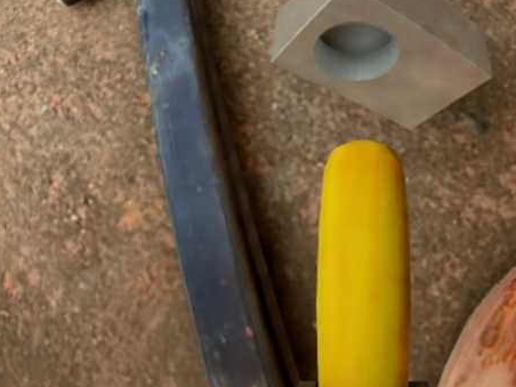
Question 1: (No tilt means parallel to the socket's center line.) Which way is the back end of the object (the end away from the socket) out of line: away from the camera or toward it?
Away from the camera

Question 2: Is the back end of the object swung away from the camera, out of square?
Yes

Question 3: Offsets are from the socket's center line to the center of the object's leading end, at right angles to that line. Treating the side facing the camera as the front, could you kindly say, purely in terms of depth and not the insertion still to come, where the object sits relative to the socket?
Behind it

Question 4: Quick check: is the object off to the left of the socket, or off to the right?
It's off to the right.

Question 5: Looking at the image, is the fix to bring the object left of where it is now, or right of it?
The fix is to bring it left.

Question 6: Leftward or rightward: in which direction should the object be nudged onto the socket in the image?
Leftward
